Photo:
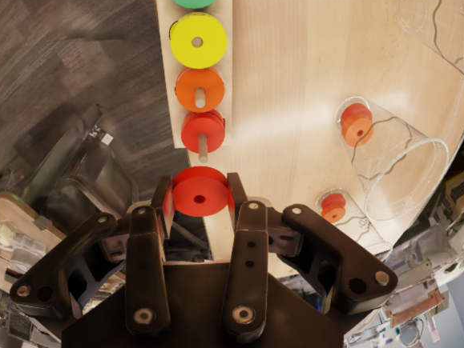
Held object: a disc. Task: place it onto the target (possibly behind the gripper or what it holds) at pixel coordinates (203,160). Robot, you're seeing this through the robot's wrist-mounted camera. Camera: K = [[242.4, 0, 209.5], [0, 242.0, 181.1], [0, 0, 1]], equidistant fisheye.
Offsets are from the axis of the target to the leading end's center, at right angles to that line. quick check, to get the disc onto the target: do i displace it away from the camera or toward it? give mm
away from the camera, 2 mm
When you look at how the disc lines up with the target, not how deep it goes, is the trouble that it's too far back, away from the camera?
No
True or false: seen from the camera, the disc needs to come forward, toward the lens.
False
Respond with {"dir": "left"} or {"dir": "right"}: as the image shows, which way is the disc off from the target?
{"dir": "left"}
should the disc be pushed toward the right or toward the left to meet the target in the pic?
toward the right
